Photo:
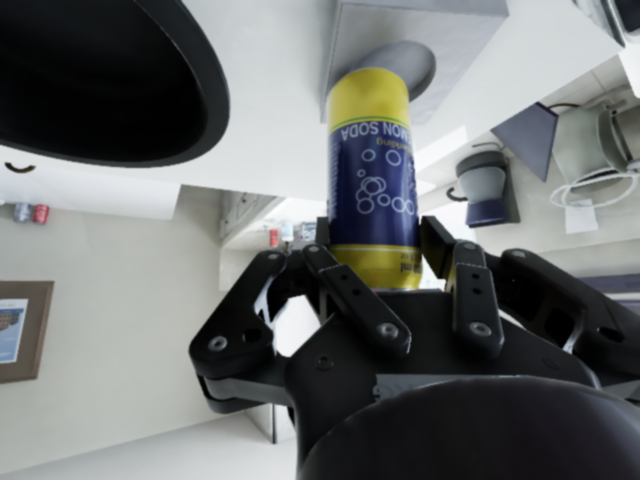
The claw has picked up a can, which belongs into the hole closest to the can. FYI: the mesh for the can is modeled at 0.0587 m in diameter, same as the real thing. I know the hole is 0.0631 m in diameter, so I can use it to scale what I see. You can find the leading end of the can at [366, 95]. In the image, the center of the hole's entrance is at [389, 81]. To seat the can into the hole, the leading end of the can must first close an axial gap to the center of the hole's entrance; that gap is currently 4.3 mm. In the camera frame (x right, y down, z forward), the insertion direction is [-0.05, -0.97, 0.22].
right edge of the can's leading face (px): [402, 87]
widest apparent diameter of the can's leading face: 72 px
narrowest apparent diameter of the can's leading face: 52 px
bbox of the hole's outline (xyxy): [345, 40, 436, 111]
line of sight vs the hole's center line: 49°
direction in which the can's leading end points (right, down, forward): [0.01, -0.97, 0.24]
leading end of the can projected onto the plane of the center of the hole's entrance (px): [365, 90]

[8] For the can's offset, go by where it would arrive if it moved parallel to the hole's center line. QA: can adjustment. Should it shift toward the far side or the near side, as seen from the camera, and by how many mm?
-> Near side, 2.3 mm

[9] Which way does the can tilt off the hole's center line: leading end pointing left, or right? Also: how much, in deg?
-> right, 3°

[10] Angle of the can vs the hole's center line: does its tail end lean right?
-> no

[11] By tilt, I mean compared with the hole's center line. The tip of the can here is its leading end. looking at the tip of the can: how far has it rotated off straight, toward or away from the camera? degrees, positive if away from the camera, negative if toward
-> +2°
